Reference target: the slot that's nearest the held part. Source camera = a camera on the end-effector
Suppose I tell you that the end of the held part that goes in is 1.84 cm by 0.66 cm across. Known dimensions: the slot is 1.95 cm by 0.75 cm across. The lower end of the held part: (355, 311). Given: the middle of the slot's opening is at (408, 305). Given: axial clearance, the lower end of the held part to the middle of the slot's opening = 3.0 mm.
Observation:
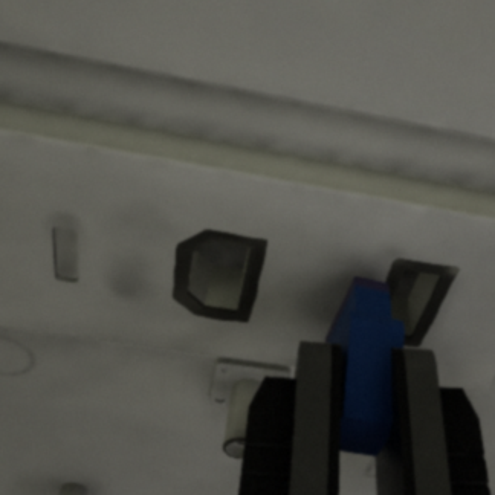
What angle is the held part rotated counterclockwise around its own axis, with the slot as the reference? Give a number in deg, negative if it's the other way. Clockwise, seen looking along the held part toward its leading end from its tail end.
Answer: -4
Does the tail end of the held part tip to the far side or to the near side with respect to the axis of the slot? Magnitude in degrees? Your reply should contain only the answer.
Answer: 1 degree to the near side
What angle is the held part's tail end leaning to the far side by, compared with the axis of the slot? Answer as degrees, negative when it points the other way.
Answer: -1
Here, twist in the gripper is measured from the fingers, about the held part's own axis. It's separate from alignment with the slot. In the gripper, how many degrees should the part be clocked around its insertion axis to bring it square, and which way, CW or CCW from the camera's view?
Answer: 11° CCW
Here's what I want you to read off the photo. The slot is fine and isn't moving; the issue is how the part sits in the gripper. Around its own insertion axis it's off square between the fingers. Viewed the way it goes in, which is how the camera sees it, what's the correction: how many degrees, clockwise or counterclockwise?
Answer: 11 degrees counterclockwise
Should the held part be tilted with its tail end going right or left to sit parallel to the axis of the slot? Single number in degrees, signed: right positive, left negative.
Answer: 0
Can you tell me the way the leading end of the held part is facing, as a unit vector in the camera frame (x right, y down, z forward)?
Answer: [-0.01, -0.63, 0.78]
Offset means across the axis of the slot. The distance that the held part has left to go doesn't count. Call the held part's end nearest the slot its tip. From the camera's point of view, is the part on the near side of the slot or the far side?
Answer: The near side.
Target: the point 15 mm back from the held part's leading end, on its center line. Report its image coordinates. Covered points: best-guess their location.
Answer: (358, 379)
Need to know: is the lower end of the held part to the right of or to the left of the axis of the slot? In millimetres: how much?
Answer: 10 mm left
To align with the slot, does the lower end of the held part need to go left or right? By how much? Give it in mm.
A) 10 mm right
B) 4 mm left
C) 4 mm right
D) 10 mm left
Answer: A
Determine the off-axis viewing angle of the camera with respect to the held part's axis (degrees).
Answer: 49
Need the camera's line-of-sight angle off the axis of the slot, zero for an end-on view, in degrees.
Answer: 50
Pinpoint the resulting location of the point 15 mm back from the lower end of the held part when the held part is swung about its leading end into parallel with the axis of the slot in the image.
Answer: (357, 379)
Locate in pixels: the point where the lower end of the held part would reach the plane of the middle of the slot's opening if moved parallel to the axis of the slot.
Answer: (355, 299)
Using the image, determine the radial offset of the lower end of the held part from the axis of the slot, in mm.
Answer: 10
